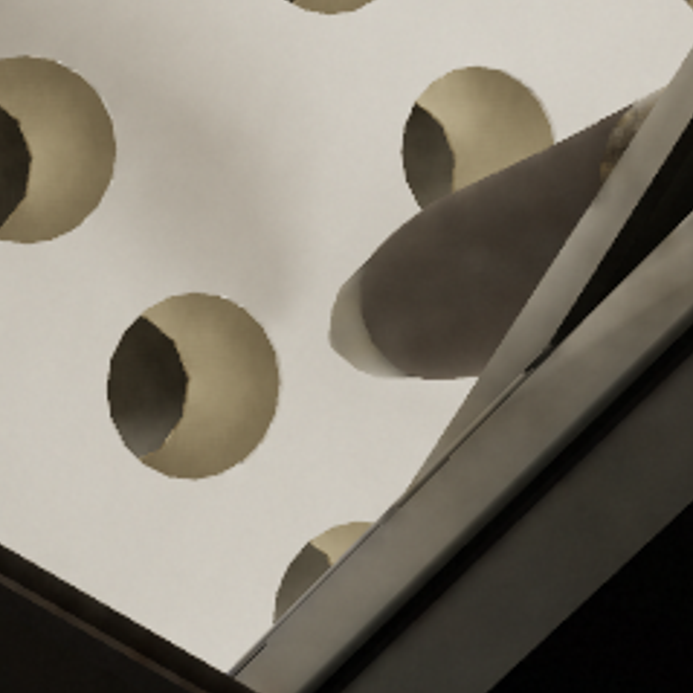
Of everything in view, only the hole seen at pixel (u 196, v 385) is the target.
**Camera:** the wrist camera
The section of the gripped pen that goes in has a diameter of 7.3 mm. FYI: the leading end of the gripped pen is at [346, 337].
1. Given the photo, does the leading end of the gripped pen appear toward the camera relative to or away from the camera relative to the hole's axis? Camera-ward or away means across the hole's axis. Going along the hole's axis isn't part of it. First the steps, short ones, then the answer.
Leading end at [346, 337], hole at [196, 385]
Gap along the axis ≈ 8.8 mm
Pushed straight in, it lands at [291, 341]
Its miss has a component of 96.6 px away from the camera
Scale that way ≈ 14.54 px/mm
Offset = 96.6 / 14.54 = 6.6 mm
Final answer: away
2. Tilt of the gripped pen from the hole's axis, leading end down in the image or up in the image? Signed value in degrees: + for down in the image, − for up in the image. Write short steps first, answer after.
Leading end at [346, 337]
20 mm back along its center line: [468, 286]
If it were straight, that would be at [486, 328]
The difference has a component of 42.3 px up in the image
At about 17.32 px/mm, that's 42.3 / 17.32 = 2.4 mm
Its tail end leans asin(2.4 / 20) = 7° that way, so its leading end points down in the image
Final answer: +7
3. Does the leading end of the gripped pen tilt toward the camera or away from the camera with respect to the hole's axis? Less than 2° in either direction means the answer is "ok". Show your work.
Leading end at [346, 337]
20 mm back along its center line: [468, 286]
If it were straight, that would be at [486, 328]
The difference has a component of 15.0 px toward the camera
At about 15.54 px/mm, that's 15.0 / 15.54 = 1.0 mm
Its tail end leans asin(1.0 / 20) = 3° that way, so its leading end points away from the camera
Final answer: away
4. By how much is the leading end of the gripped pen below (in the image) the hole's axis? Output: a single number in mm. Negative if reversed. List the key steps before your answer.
Leading end at [346, 337], hole at [196, 385]
Gap along the axis ≈ 8.8 mm
Pushed straight in, it lands at [291, 341]
Its miss has a component of 39.0 px up in the image
Scale that way ≈ 15.56 px/mm
Offset = 39.0 / 15.56 = 2.5 mm
Final answer: -2.5
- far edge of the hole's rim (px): [283, 380]
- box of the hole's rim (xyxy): [106, 292, 281, 479]
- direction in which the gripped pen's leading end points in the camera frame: [-0.49, 0.28, 0.83]
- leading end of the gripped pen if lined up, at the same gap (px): [248, 383]
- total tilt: 8°
